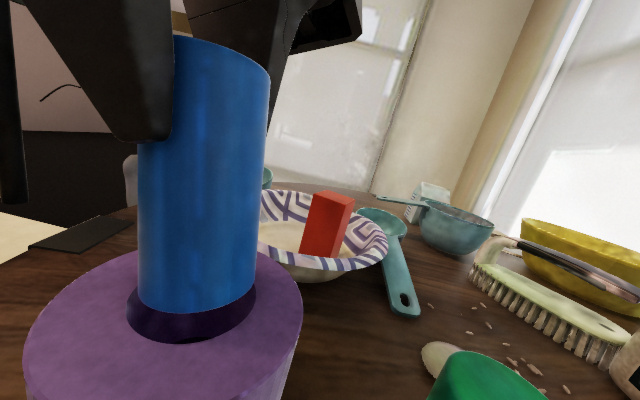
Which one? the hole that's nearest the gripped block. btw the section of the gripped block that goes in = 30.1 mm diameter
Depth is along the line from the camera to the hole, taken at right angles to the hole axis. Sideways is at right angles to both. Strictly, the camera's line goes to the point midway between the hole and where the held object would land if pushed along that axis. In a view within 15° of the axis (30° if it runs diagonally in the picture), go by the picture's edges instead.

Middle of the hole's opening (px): [199, 293]
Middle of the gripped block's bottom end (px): [202, 282]
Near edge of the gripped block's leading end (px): [197, 315]
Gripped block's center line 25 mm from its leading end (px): [205, 199]
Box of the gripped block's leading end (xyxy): [137, 260, 254, 316]
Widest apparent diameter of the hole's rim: 133 px
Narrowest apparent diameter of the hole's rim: 80 px
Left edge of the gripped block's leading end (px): [139, 289]
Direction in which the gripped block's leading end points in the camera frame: [-0.11, 0.98, 0.15]
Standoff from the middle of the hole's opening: 4.1 mm
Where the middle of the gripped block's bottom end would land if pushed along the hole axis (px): [200, 293]

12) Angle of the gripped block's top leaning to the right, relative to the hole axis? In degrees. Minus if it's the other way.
-4.6

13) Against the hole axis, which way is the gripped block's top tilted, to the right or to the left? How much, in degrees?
4.6° left

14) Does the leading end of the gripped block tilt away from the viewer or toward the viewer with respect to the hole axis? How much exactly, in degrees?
9.7° toward
